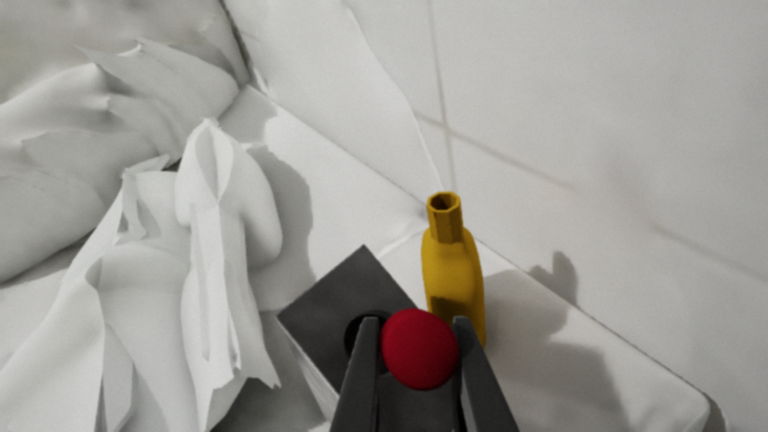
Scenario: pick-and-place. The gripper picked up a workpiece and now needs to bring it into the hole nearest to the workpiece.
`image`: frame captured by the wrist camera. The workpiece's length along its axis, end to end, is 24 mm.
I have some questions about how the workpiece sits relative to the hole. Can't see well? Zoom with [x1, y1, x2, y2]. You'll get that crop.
[310, 260, 480, 430]
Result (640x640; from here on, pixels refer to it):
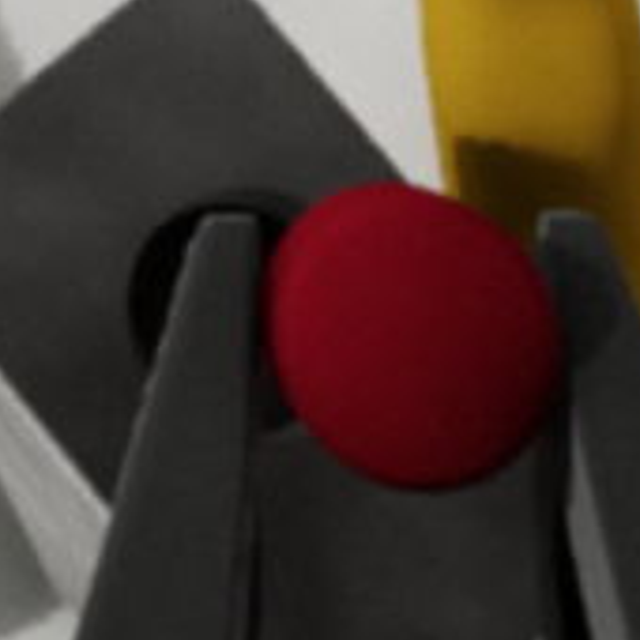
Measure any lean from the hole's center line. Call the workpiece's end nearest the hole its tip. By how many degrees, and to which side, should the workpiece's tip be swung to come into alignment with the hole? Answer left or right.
5 degrees, left
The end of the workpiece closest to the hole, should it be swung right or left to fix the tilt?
It should be swung left.
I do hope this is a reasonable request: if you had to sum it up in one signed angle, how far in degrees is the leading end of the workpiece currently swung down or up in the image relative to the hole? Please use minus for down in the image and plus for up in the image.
+5°
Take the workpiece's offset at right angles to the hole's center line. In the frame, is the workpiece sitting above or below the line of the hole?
Below
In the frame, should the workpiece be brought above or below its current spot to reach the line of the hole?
Above
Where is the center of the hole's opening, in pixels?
x=251, y=314
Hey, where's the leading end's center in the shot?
x=395, y=322
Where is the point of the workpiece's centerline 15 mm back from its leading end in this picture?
x=429, y=338
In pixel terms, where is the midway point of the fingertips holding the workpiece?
x=395, y=257
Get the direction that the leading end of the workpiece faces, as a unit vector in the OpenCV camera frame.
[-0.07, 0.19, 0.98]
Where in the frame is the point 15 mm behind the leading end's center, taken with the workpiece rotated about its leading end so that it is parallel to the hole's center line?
x=450, y=312
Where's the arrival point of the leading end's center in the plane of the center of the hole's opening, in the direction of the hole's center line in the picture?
x=318, y=336
